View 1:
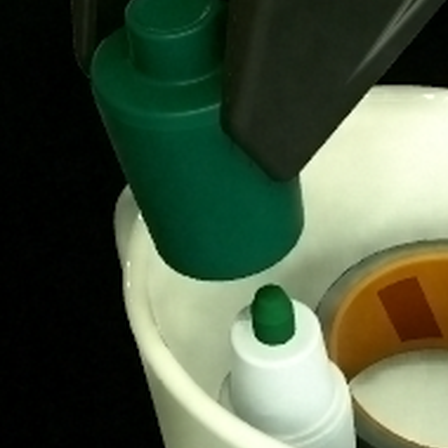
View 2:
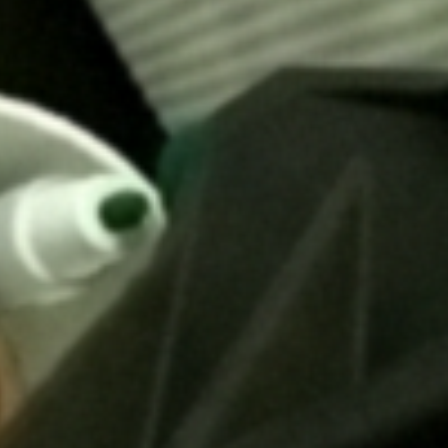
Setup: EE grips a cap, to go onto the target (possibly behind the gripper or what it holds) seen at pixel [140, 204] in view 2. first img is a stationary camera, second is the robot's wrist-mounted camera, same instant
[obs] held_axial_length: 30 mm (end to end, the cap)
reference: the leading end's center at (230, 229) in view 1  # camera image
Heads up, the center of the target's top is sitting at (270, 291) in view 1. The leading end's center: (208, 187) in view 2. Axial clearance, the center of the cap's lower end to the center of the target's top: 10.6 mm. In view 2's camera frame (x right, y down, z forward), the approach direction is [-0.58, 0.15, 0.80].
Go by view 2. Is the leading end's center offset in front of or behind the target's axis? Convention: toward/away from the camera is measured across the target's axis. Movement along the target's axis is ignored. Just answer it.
Behind

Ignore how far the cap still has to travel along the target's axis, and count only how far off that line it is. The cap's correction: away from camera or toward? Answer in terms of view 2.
Toward the camera.

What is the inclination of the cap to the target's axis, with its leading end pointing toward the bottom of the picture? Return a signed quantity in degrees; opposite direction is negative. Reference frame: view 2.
0

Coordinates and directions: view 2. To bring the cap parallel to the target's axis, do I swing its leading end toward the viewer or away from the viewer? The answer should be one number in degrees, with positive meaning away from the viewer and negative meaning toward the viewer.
9

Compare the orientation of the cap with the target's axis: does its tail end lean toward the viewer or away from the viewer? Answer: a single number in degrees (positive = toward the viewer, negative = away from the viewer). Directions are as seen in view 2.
-9

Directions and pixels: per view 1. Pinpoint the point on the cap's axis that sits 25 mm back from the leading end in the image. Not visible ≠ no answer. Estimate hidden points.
(181, 51)

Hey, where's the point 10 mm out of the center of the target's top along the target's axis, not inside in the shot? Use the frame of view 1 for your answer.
(269, 229)

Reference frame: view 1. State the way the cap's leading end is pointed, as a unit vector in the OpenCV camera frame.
[0.04, 0.64, 0.77]

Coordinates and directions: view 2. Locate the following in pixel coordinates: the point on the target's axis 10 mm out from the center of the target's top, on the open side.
(177, 196)

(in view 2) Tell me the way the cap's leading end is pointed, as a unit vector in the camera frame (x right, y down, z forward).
[-0.69, 0.18, 0.70]

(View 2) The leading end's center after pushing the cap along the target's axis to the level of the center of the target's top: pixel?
(168, 196)

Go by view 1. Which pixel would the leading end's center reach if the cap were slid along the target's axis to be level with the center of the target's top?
(233, 295)

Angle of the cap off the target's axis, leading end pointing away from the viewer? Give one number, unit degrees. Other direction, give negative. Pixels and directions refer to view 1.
1
